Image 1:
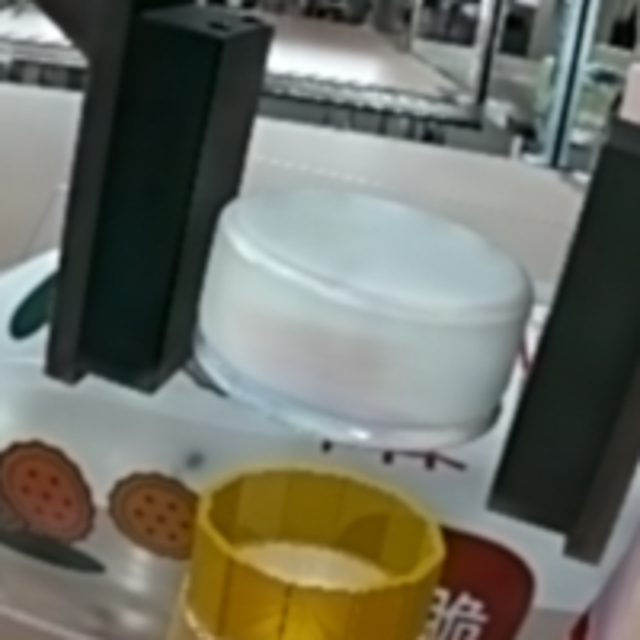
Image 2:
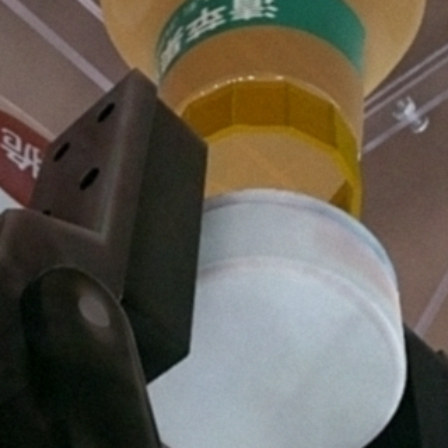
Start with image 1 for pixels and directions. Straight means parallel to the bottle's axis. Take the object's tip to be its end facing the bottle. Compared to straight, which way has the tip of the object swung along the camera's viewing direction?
Away from the camera
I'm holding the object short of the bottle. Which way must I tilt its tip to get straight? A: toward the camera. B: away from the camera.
A
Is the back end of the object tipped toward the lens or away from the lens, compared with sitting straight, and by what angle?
Toward the lens, 4°
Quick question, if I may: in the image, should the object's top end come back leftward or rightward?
It should come back 4° leftward.
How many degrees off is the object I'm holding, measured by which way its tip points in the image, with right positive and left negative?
-4°
